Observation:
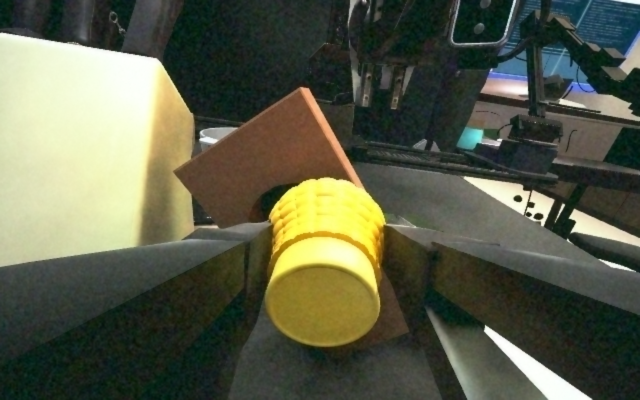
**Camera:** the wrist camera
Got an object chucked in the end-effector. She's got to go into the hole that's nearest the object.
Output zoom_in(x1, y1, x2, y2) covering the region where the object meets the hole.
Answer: zoom_in(180, 100, 460, 380)
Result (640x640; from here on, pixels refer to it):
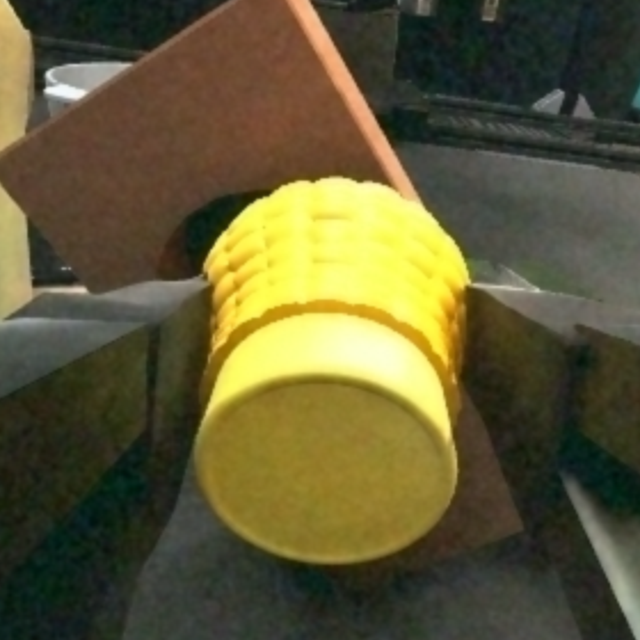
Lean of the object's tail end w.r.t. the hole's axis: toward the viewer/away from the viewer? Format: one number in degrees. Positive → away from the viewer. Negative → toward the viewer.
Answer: 1
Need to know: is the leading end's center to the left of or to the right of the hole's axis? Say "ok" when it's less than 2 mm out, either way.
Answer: right
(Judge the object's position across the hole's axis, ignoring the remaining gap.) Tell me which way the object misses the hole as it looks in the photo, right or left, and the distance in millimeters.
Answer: Right, 11.2 millimeters
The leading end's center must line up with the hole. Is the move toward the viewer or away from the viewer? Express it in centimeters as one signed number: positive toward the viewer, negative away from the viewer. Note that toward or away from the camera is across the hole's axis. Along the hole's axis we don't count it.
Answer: -1.06
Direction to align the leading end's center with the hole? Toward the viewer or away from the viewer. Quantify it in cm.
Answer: away, 1.06 cm
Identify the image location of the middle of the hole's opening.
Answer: [267, 296]
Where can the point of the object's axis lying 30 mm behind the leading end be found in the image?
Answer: [326, 432]
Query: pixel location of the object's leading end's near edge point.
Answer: [356, 175]
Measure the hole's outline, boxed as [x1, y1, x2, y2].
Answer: [156, 190, 379, 388]
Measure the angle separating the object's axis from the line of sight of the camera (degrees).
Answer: 30°
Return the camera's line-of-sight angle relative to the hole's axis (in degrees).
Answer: 30°
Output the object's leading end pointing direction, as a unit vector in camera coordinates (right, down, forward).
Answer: [0.06, -0.40, 0.91]
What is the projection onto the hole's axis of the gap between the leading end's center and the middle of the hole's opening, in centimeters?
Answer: 1.39 cm
